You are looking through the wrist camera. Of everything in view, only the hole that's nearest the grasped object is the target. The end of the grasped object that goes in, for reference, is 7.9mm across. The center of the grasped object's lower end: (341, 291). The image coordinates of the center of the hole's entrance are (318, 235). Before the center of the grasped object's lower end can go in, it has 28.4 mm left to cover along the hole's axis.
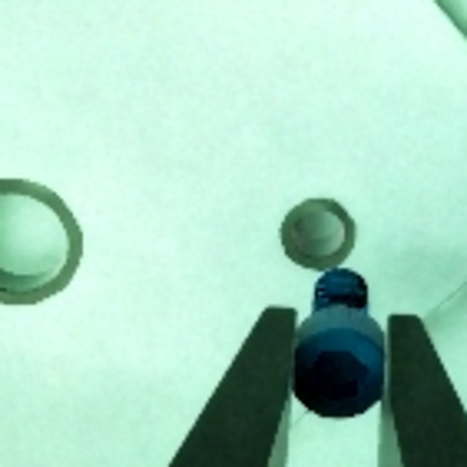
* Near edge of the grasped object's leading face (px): (337, 266)
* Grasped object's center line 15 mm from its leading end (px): (339, 333)
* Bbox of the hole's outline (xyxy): [291, 210, 344, 259]
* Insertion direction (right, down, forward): [-0.11, -0.33, 0.94]
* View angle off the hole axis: 21°
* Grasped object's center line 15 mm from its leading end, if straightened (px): (347, 336)
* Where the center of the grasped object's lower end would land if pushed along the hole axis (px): (330, 224)

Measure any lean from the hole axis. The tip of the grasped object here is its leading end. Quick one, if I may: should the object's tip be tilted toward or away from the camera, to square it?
Toward

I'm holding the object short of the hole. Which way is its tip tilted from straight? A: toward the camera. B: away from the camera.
B

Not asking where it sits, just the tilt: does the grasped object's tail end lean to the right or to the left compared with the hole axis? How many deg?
Left, 4°

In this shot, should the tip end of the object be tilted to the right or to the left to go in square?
It should be tilted to the left.

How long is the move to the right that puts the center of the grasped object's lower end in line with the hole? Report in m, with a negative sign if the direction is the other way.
-0.0023

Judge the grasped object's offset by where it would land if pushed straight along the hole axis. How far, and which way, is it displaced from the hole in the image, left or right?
2.3 mm right

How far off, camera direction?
1.5 mm too close to the camera.

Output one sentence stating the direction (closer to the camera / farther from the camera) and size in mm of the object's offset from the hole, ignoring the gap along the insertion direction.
The object is 1.5 mm closer to the camera.
